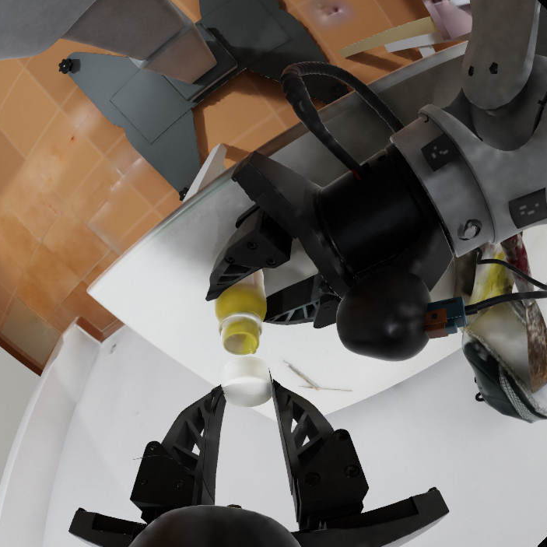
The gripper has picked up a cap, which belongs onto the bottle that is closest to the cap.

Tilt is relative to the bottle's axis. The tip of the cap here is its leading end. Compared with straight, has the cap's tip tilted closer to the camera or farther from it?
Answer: Farther from the camera.
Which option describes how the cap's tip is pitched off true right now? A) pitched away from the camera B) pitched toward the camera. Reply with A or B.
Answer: A
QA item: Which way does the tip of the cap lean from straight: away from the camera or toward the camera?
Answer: The tip leans 7° away from the camera.
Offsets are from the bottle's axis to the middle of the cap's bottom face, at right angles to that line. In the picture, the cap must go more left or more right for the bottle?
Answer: More left
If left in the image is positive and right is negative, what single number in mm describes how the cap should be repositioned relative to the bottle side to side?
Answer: +3 mm
